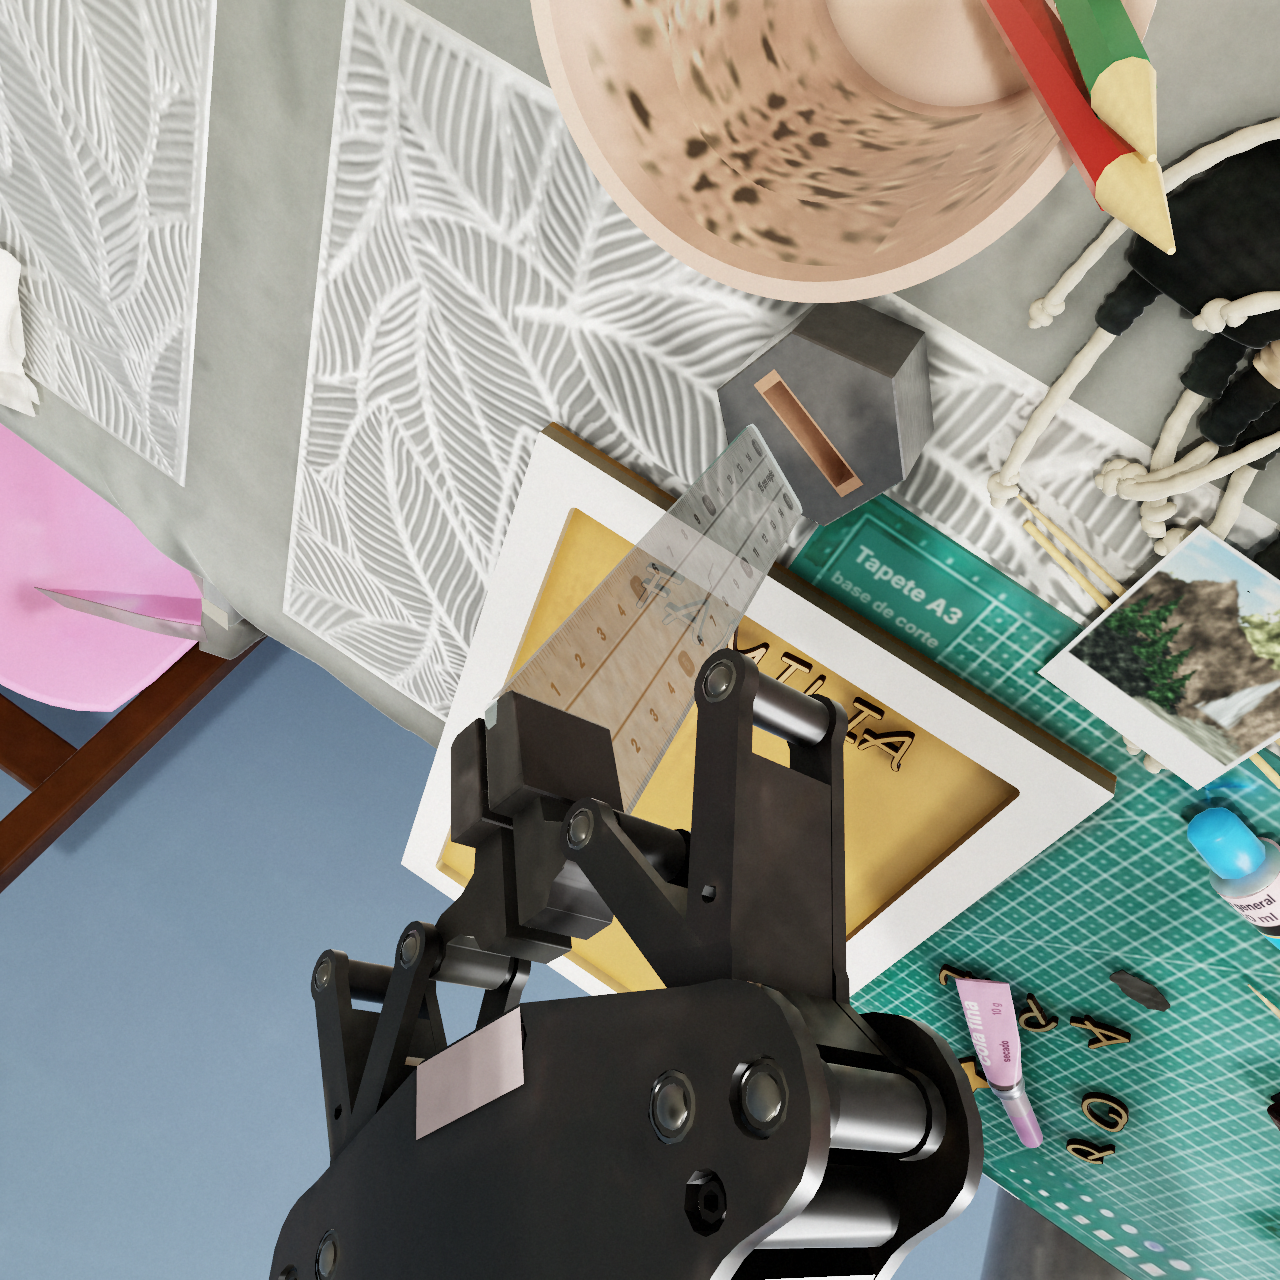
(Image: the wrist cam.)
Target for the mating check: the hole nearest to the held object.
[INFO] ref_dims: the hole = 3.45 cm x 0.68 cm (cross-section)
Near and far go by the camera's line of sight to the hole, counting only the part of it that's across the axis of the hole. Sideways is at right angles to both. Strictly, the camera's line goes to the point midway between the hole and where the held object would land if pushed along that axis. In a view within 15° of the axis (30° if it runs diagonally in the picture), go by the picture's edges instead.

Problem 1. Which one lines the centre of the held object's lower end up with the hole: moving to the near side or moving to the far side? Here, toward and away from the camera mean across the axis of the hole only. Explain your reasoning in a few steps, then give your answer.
Leading end at (776, 467), hole at (808, 434)
Gap along the axis ≈ 4.7 mm
Pushed straight in, it lands at (781, 460)
Its miss has a component of 36.4 px to the far side
Scale that way ≈ 3.05 px/mm
Offset = 36.4 / 3.05 = 11.9 mm
Answer: near side

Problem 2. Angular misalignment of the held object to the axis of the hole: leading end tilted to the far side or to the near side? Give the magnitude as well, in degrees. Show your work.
If it were straight, the held object would be seen about 33° from end-on
It's seen about 20° from end-on
Its rear end leans 33 - 20 = 13° to the near side, so its leading end points to the far side
Answer: far side, 13°

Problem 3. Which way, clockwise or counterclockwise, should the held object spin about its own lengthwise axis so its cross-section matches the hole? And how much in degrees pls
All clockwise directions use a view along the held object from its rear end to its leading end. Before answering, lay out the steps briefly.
Across its leading end, its midline runs from (751, 424) to (800, 509)
Matched to the hole, that would run from (746, 427) to (805, 506)
So it's rolled about 7° clockwise
Answer: counterclockwise, 7°

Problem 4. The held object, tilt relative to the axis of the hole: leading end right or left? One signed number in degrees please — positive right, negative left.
-1

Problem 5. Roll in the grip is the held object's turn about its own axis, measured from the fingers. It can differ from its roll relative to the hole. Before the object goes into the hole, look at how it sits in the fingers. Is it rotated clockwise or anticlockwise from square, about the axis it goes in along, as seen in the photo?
It's rotated clockwise from square.

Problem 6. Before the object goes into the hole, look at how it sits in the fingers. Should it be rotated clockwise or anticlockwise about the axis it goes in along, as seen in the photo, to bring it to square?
It should be rotated anticlockwise.

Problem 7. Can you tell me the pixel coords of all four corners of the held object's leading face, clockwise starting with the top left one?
(748, 425), (754, 422), (803, 508), (797, 510)

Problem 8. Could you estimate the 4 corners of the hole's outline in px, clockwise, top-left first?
(762, 393), (780, 379), (854, 476), (836, 487)

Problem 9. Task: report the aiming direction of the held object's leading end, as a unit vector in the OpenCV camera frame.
[0.32, -0.43, 0.84]

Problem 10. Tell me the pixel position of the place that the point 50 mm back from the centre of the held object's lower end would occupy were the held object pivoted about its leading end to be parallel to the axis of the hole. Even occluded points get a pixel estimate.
(707, 555)

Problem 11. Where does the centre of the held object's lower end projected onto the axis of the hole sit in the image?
(803, 442)
